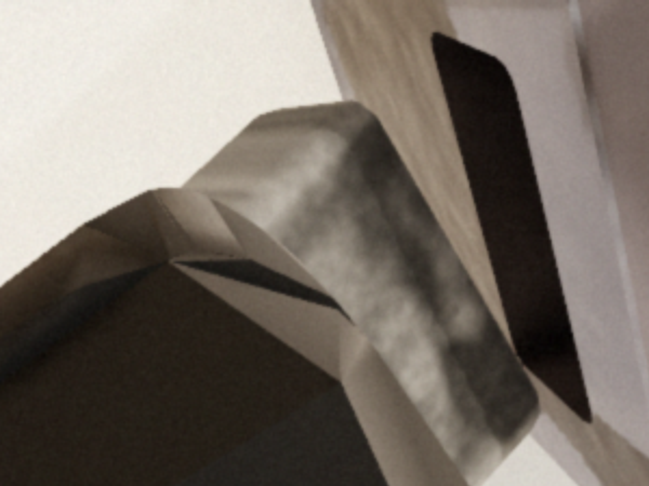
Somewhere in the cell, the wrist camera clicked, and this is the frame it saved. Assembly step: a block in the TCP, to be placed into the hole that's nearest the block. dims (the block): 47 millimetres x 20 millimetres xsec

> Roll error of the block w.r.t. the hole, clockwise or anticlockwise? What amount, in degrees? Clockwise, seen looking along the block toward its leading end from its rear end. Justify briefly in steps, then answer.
Across its leading end, its midline runs from (319, 96) to (499, 394)
Matched to the hole, that would run from (332, 96) to (485, 390)
So it's rolled about 6° anticlockwise
So: 6 deg anticlockwise
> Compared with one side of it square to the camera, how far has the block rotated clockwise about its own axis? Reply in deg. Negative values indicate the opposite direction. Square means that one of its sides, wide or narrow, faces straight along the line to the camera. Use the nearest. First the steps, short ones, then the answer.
Across its leading end, its midline runs from (319, 96) to (499, 394)
Square to the camera, that would run from (278, 124) to (556, 392)
So it's rolled about 30° clockwise
So: +30
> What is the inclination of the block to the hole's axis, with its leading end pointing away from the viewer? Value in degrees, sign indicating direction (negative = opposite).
+15
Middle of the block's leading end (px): (416, 257)
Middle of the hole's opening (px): (513, 236)
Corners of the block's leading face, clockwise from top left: (272, 102), (373, 90), (556, 408), (448, 381)
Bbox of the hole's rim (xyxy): [426, 27, 596, 433]
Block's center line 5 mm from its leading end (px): (388, 285)
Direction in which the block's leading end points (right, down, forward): [0.69, -0.69, 0.22]
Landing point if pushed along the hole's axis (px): (505, 215)
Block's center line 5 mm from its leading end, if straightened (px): (377, 276)
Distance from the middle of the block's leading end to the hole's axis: 2.6 mm
